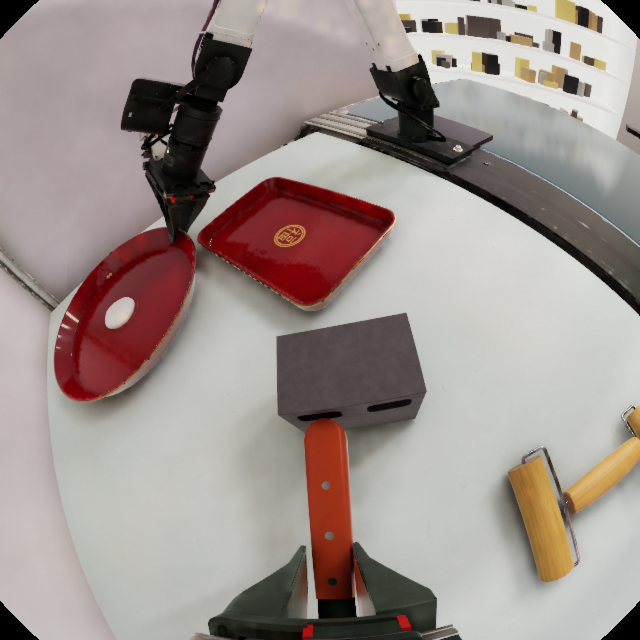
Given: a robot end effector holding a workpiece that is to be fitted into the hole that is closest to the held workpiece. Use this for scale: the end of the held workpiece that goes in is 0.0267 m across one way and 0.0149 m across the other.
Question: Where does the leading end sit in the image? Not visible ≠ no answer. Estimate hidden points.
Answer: [324, 421]

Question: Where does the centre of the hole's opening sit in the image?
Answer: [320, 416]

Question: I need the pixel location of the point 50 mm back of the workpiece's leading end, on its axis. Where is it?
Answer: [329, 498]

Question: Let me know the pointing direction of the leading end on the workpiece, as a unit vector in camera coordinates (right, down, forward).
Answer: [-0.05, -0.78, 0.62]

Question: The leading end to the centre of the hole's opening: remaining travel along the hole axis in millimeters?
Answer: 3.7 mm

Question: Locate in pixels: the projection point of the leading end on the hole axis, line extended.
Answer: [320, 422]

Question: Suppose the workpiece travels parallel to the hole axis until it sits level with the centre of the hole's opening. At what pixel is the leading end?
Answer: [324, 416]

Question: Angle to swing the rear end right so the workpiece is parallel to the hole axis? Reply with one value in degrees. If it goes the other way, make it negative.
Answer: 1

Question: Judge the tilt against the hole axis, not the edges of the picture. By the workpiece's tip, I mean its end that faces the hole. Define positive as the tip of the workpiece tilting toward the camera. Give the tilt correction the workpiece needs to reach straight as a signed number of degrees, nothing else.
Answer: 6

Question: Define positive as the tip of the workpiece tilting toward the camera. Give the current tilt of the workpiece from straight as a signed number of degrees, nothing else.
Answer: -6

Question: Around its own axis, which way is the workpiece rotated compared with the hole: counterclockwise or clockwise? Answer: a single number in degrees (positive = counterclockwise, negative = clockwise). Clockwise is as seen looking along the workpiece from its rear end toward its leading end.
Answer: 0

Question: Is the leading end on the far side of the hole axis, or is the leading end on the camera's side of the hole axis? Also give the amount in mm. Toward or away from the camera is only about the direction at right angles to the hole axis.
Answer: Unclear from this view: somewhere between 3.0 mm to the camera's side and 9.0 mm to the far side. A closer look or another angle would help.
